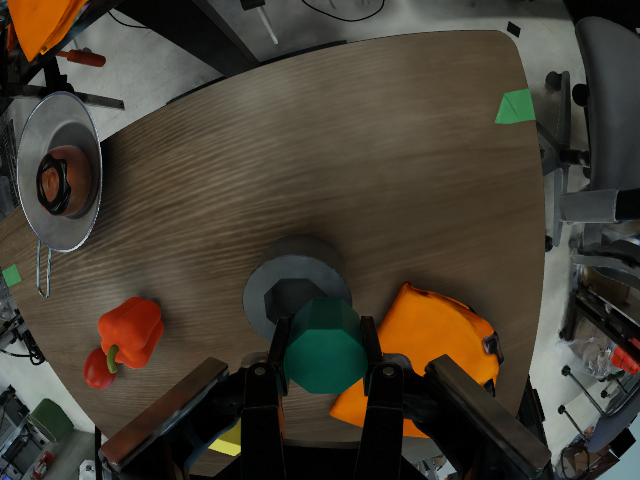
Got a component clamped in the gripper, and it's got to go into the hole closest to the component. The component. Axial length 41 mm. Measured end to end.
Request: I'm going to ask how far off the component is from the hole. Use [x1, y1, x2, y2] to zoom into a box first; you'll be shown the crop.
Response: [240, 220, 460, 440]
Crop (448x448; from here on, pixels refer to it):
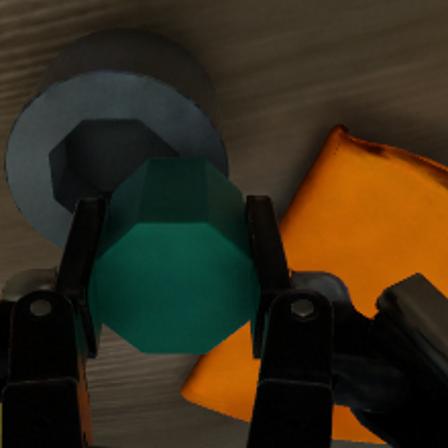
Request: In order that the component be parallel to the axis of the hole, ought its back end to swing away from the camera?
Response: yes
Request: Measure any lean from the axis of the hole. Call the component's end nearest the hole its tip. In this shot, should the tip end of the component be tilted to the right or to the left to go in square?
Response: It should be tilted to the left.
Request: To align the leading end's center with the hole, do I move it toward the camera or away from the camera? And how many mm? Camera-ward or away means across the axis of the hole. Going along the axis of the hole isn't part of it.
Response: toward, 7.9 mm
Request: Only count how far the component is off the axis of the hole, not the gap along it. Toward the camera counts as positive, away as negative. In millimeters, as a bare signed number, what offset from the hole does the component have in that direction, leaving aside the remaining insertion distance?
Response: -7.9
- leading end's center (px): x=177, y=216
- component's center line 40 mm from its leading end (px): x=173, y=292
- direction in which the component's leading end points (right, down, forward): [0.04, -0.16, 0.99]
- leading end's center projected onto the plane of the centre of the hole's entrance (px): x=177, y=206
